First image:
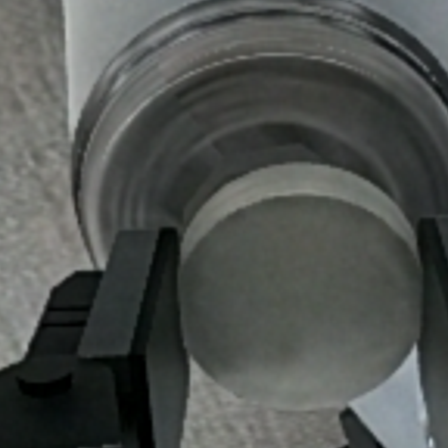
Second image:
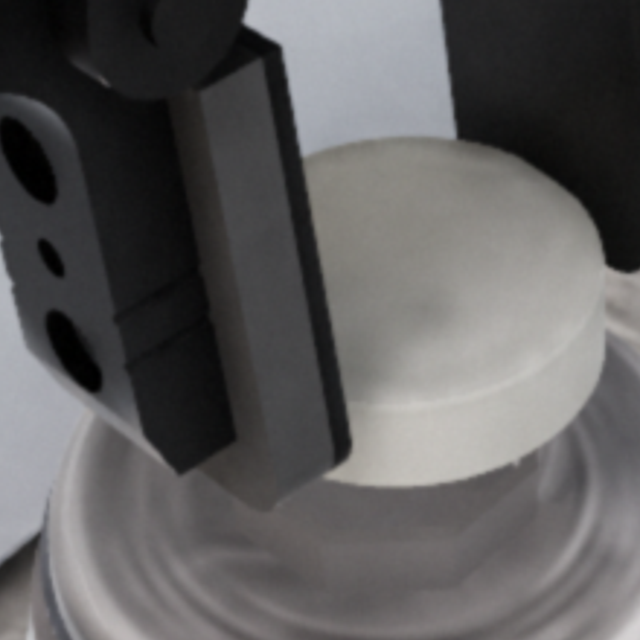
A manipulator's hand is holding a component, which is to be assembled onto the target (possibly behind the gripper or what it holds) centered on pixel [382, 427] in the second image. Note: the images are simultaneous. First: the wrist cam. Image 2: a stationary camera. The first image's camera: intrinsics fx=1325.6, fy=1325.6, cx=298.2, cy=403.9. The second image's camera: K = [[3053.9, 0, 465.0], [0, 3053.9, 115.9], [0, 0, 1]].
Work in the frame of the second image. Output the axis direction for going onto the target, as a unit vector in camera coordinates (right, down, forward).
[-0.01, 0.75, 0.66]

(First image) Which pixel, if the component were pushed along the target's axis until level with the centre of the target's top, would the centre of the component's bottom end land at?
(297, 246)

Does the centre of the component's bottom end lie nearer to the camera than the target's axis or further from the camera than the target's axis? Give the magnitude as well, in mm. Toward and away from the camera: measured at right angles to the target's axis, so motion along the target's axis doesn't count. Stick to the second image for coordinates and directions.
further, 2.0 mm

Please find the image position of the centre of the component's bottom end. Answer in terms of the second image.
(405, 342)

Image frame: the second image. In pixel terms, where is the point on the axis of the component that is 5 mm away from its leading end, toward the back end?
(402, 293)

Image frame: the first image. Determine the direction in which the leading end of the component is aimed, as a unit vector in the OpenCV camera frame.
[-0.02, -0.56, 0.83]

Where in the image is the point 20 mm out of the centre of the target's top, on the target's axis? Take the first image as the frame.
(279, 338)

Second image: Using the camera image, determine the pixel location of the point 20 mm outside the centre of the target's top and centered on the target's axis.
(379, 237)

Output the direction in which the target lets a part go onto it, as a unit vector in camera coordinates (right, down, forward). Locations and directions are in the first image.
[-0.03, -0.61, 0.79]

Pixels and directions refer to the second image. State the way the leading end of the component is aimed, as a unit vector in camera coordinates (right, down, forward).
[0.04, 0.78, 0.63]

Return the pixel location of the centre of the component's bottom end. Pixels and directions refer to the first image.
(299, 275)

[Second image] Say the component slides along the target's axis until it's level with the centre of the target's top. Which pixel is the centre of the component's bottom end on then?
(406, 407)

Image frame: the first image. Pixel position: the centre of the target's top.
(277, 249)

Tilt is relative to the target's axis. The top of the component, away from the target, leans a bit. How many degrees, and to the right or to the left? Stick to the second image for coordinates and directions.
2° to the left

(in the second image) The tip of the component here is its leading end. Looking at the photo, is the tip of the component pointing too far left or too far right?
It's pointing too far right.

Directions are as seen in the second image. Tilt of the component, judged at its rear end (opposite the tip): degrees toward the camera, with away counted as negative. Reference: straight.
-2°

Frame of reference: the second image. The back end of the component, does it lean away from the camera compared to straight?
Yes
